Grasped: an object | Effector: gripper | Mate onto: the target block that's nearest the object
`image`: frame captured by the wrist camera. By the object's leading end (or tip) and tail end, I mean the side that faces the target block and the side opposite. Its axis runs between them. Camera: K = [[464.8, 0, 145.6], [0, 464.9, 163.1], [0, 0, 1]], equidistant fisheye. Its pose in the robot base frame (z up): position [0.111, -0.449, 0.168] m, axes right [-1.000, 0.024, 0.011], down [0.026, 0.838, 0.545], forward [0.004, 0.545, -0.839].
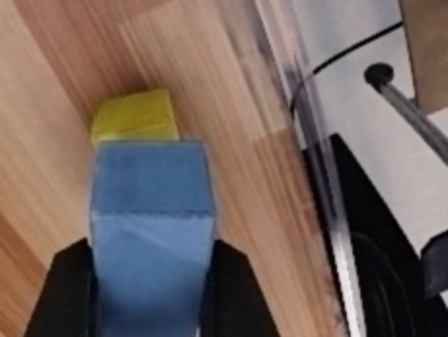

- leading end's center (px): (149, 217)
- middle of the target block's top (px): (149, 197)
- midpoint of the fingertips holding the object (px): (150, 261)
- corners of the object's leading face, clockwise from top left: (97, 138), (205, 138), (188, 276), (106, 276)
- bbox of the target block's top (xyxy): [88, 118, 201, 259]
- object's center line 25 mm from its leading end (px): (150, 281)
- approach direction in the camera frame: [-0.01, -0.54, 0.84]
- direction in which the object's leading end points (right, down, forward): [-0.01, -0.62, 0.78]
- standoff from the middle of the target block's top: 27.0 mm
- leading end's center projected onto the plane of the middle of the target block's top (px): (148, 169)

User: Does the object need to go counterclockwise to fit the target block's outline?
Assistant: Yes

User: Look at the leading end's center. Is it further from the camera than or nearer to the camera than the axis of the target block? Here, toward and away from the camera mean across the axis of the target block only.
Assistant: nearer

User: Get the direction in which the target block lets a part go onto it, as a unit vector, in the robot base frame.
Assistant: [0.00, 0.00, -1.00]

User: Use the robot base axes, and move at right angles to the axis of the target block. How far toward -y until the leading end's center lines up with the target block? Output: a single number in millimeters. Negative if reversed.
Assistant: -12.5

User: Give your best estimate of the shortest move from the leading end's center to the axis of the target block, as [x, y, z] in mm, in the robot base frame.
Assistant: [-0.4, 12.5, 0.0]

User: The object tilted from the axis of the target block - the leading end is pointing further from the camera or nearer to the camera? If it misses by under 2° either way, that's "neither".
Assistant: nearer

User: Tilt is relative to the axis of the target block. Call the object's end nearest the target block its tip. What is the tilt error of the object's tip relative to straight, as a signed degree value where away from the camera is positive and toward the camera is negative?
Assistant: -5°
